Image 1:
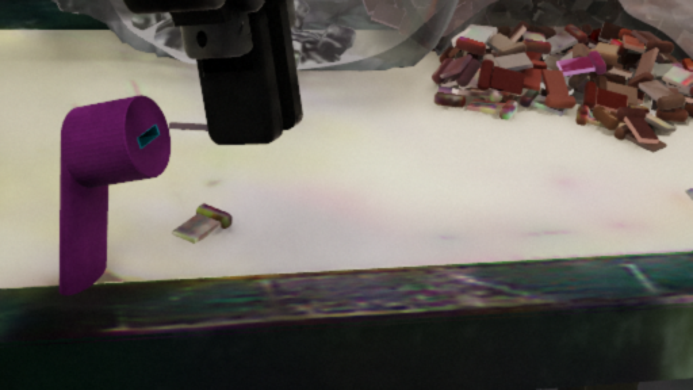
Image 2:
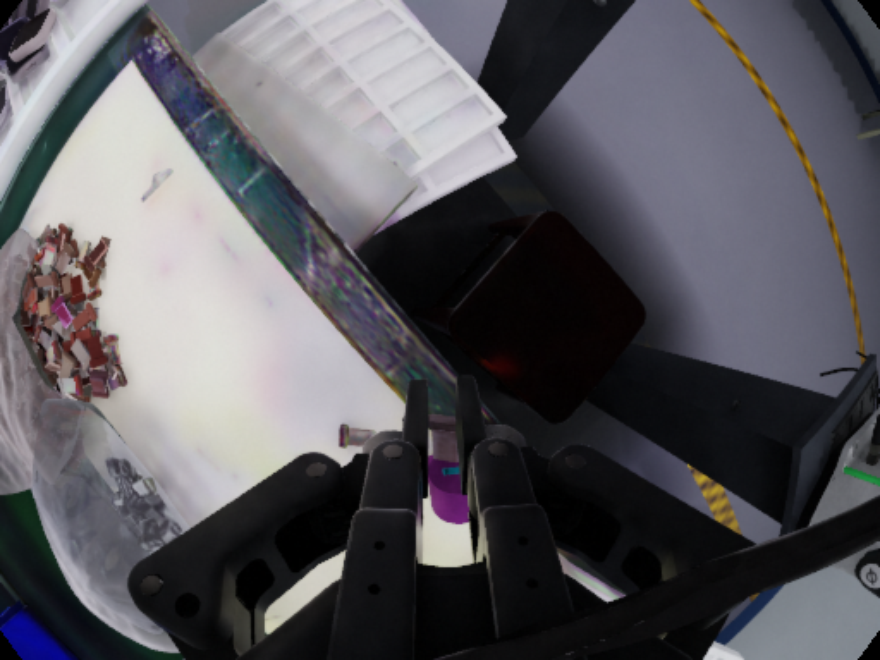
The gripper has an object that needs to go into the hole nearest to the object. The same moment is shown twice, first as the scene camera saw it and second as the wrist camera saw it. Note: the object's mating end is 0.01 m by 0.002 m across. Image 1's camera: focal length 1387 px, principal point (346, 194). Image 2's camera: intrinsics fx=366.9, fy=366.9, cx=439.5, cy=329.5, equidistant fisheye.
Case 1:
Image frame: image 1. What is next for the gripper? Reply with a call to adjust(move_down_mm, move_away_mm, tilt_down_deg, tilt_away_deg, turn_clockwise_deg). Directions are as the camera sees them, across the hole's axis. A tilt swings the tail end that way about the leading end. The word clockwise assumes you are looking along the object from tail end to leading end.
adjust(1.5, -4.7, -11, -1, -24)

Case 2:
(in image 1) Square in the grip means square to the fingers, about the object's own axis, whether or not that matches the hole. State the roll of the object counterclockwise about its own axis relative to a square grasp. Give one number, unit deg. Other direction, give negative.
-19
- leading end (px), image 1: (177, 126)
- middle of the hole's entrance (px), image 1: (148, 136)
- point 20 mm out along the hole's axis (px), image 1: (205, 126)
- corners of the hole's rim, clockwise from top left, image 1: (138, 138), (155, 125), (158, 134), (141, 147)
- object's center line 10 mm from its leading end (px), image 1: (206, 127)
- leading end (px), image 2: (445, 459)
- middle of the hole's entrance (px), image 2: (458, 470)
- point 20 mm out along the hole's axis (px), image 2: (457, 436)
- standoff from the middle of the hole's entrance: 7.7 mm
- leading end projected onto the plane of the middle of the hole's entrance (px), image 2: (446, 471)
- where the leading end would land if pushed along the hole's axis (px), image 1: (155, 130)

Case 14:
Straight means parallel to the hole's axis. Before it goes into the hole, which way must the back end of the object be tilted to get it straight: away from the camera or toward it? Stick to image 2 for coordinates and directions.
The back end must be tilted 11° toward the camera.

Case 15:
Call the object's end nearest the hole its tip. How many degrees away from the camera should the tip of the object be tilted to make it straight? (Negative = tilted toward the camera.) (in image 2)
11°

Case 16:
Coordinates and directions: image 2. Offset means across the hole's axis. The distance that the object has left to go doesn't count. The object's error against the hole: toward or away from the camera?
Toward
